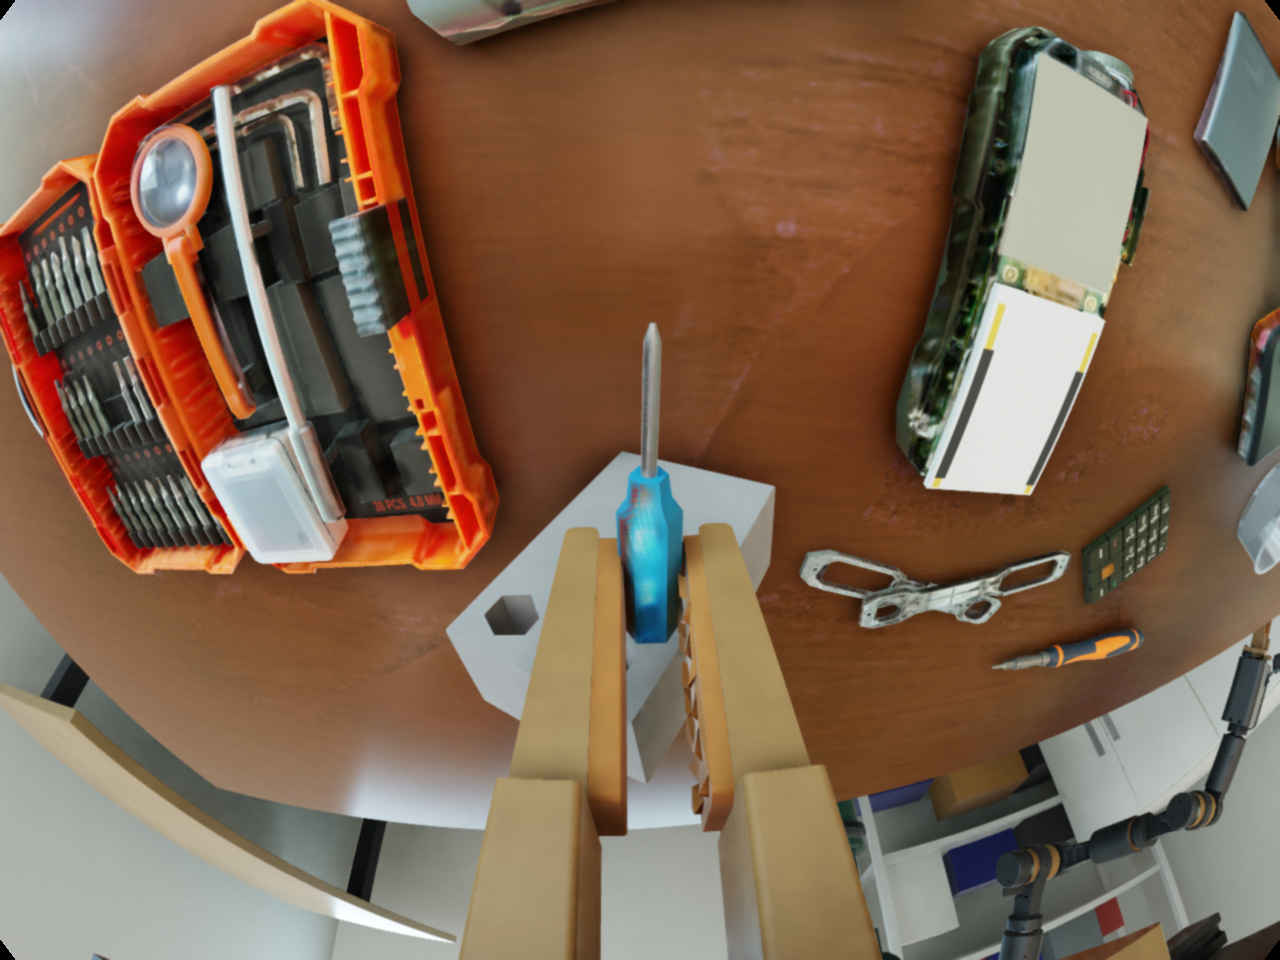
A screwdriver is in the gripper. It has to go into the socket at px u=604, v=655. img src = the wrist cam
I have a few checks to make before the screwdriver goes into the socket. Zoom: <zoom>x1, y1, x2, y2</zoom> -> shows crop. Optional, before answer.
<zoom>420, 440, 890, 910</zoom>
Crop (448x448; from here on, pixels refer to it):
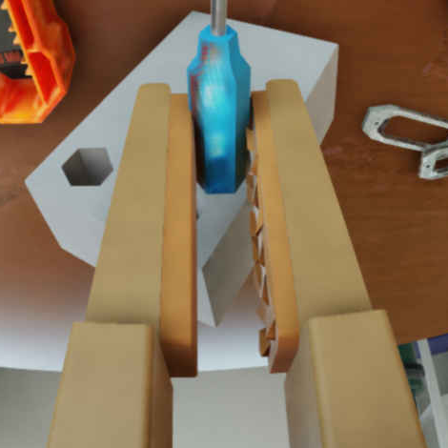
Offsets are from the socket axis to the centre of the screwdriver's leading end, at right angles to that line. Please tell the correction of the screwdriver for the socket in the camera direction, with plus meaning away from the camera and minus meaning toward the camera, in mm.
+11 mm
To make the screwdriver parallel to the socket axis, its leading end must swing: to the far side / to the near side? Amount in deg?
3° to the far side
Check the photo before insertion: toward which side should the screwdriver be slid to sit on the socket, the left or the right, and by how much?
The left, 8 mm
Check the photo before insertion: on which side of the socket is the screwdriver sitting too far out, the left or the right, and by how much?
The right, 8 mm
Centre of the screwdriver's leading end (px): (220, 180)
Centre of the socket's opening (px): (175, 204)
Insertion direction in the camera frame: [0.10, 0.81, 0.58]
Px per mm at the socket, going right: 5.4
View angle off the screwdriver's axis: 43°
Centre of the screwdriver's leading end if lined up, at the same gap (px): (158, 137)
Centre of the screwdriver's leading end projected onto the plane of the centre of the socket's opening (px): (229, 245)
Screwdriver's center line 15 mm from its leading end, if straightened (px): (209, 105)
